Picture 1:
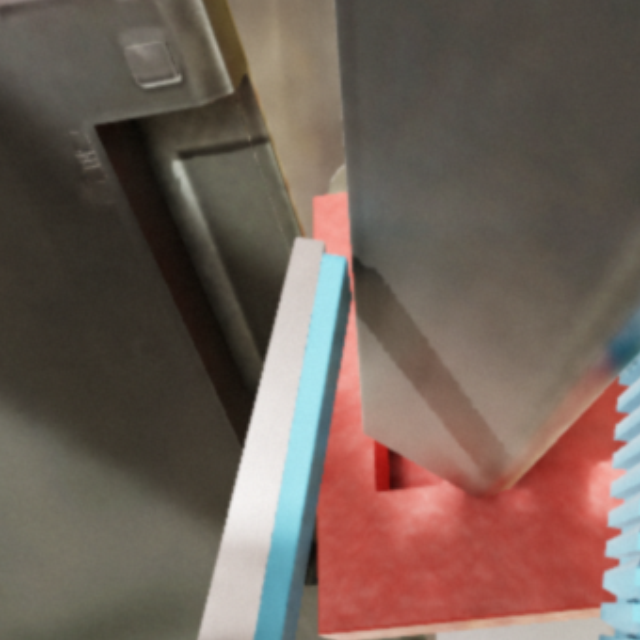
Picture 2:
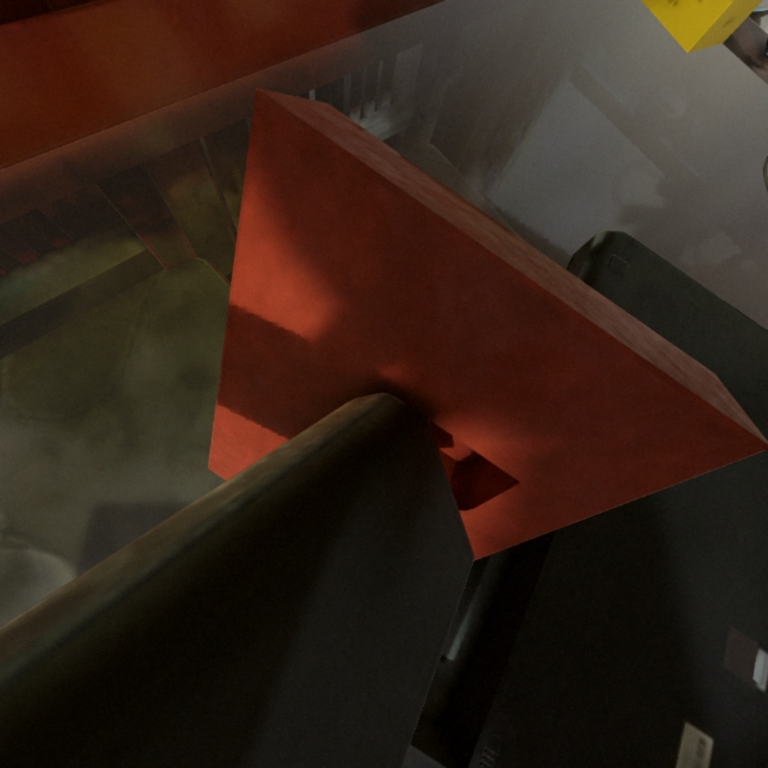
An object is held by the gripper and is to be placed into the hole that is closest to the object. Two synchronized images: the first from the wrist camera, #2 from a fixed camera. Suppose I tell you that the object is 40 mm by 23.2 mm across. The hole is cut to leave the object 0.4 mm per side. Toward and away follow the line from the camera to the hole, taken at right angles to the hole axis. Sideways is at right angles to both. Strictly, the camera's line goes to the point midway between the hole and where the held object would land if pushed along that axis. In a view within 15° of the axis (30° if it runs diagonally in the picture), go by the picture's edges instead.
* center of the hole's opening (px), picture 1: [448, 439]
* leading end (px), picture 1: [452, 433]
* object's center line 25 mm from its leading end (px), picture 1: [461, 411]
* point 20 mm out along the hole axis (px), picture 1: [435, 416]
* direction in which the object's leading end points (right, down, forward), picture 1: [-0.10, 0.29, 0.95]
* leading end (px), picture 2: [401, 476]
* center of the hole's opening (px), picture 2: [418, 455]
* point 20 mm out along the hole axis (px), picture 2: [390, 527]
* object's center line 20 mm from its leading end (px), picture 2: [348, 542]
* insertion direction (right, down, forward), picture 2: [0.37, -0.55, 0.75]
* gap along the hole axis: 9.2 mm
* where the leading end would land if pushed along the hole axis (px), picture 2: [413, 447]
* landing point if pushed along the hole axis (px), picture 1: [458, 444]
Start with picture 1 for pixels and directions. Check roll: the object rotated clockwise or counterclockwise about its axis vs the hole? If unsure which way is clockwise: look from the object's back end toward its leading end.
clockwise
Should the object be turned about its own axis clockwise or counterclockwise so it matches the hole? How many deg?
34° counterclockwise
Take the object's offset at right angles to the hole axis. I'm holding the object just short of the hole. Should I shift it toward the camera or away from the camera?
I should shift it away from the camera.
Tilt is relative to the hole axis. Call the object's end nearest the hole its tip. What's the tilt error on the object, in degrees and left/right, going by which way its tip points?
10° left
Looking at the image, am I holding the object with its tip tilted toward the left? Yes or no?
Yes
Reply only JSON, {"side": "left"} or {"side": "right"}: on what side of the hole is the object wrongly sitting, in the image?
{"side": "right"}
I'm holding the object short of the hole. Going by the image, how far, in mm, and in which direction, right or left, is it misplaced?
1.7 mm, right
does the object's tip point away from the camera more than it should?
yes
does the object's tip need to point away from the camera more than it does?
no
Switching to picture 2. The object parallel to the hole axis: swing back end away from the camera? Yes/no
yes
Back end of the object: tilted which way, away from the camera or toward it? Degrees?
Toward the camera, 10°
